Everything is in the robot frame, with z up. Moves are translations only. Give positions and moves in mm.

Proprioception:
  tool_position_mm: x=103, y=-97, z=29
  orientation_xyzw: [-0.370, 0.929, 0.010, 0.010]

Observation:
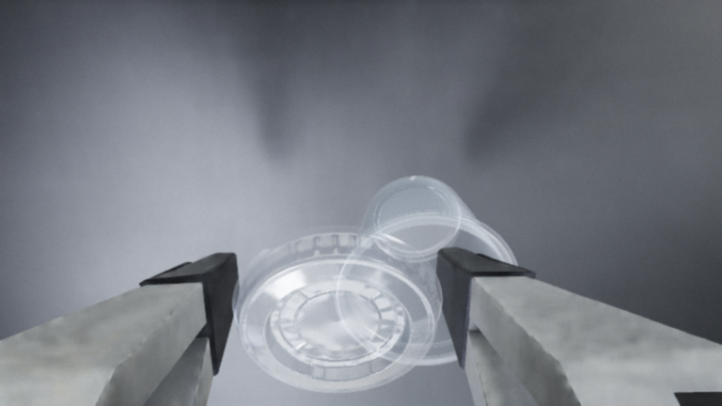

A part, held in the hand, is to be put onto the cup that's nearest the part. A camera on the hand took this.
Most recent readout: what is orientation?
[-0.370, 0.929, 0.010, 0.010]

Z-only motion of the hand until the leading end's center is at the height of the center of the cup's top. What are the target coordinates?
x=103, y=-97, z=25
